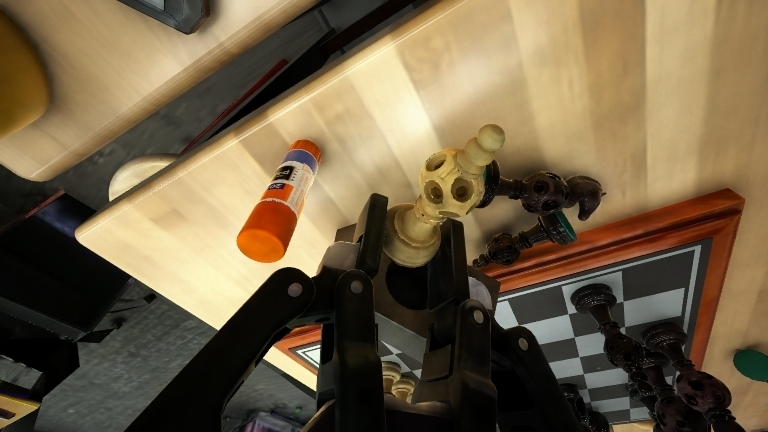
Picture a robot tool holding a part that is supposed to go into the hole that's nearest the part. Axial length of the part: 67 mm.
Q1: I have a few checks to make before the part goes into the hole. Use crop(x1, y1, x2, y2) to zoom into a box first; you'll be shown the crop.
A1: crop(230, 72, 590, 432)
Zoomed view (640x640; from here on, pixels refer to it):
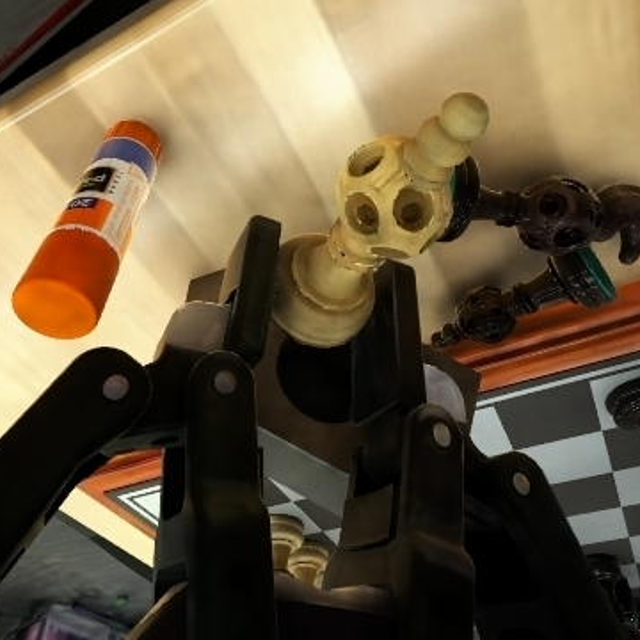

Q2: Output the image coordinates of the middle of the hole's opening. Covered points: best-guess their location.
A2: [327, 369]

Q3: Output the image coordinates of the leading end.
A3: [312, 294]

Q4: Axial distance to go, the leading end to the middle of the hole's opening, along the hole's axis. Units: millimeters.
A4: 27.8 mm

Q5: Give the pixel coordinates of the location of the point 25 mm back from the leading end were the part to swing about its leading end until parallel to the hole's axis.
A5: [347, 237]

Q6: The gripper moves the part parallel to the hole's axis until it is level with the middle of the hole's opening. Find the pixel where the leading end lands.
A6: [284, 340]

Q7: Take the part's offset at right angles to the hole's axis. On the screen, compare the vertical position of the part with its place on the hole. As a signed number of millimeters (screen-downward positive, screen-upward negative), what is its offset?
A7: -8.0 mm

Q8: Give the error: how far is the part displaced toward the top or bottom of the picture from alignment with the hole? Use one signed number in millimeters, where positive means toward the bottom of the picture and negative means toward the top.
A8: -8.0 mm

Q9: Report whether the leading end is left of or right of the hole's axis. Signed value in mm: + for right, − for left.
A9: -12.9

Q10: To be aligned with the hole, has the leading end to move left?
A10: no

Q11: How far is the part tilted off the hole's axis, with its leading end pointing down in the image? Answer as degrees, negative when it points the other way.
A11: -2
